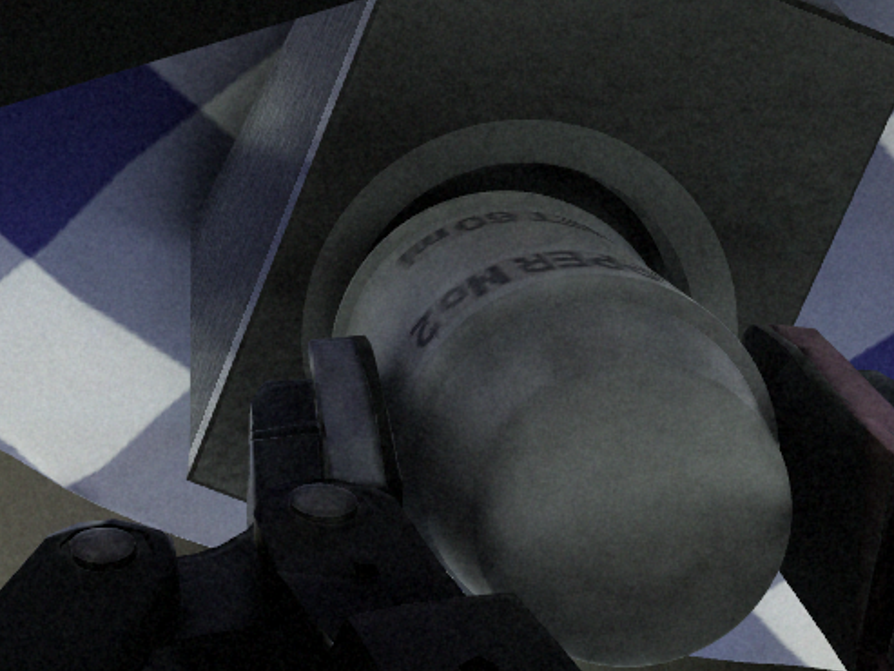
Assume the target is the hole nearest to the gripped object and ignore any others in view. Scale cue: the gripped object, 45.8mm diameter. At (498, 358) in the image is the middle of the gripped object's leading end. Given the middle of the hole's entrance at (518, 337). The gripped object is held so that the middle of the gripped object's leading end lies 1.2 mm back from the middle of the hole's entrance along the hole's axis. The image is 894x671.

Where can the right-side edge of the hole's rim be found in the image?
(694, 338)

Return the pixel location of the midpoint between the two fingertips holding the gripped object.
(546, 401)

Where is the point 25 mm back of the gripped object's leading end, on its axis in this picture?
(535, 403)

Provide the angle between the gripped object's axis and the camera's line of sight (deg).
16

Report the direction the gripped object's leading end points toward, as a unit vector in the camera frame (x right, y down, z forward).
[0.02, -0.17, 0.99]

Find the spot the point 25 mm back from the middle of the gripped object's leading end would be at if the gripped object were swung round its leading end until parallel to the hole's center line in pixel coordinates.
(535, 401)

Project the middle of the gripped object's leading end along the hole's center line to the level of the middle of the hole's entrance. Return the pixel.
(497, 357)

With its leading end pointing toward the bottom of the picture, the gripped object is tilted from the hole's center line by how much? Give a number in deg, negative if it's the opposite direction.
0

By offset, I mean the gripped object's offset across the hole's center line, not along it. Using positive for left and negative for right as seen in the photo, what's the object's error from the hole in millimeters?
+2.8 mm

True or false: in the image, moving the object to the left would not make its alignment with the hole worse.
False

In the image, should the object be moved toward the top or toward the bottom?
Top

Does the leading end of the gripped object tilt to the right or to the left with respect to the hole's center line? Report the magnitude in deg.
0°

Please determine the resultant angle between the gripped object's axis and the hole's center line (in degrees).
0
